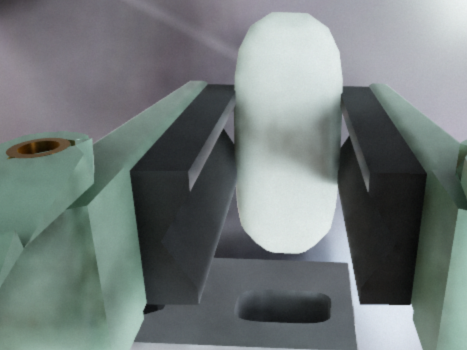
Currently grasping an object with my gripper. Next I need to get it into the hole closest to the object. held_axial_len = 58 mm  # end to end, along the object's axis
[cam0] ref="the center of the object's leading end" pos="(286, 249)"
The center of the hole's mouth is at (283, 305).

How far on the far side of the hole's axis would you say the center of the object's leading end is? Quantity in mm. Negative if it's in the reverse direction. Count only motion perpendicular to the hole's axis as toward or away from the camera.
-1.8
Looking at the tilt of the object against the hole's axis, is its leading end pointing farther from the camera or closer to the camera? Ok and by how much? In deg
Closer, 2°
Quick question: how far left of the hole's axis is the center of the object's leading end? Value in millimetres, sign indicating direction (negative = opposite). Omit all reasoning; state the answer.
-0.5
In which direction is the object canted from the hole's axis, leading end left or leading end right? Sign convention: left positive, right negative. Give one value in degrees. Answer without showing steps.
0
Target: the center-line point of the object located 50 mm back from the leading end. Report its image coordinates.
(289, 49)
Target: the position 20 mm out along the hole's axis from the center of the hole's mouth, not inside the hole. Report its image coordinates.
(284, 238)
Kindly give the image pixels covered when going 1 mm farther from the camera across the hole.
2.4
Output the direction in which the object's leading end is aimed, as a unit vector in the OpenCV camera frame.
[-0.03, 0.97, 0.23]
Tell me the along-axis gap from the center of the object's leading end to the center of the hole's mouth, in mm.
17.8 mm
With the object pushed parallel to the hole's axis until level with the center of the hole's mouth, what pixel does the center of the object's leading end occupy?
(285, 309)
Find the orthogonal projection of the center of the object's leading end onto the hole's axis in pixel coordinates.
(284, 246)
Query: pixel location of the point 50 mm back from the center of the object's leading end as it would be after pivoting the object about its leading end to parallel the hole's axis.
(287, 50)
